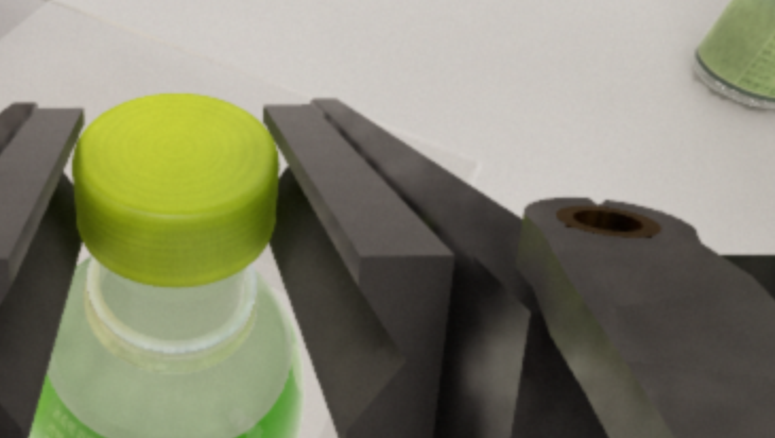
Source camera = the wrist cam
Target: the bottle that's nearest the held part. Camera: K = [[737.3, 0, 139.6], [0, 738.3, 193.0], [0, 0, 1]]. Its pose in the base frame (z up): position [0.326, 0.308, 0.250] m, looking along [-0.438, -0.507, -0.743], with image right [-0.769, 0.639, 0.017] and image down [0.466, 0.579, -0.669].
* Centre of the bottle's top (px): (175, 237)
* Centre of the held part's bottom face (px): (175, 212)
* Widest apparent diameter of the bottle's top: 154 px
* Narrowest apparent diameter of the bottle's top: 119 px
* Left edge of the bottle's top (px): (98, 230)
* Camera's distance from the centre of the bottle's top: 12.3 cm
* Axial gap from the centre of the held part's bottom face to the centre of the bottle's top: 9.4 mm
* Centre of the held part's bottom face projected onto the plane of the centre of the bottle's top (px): (172, 250)
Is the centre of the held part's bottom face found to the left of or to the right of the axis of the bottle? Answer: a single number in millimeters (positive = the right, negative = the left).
-0.3
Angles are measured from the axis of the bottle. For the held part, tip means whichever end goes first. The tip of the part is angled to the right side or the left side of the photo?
It is angled to the right side.
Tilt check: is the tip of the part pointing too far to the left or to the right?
right
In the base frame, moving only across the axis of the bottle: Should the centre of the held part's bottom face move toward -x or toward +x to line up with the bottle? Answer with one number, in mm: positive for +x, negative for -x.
-2.1
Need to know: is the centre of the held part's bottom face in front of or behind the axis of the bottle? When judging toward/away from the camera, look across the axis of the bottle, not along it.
In front
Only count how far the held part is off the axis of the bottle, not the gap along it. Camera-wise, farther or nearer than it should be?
Nearer
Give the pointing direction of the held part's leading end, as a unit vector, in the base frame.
[0.02, 0.11, -0.99]
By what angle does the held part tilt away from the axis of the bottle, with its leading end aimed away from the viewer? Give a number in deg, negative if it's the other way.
-5.6
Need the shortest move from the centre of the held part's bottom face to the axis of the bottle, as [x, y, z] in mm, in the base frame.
[-2.1, -1.7, 0.0]
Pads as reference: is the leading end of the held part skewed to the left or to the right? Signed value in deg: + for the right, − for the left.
0.3
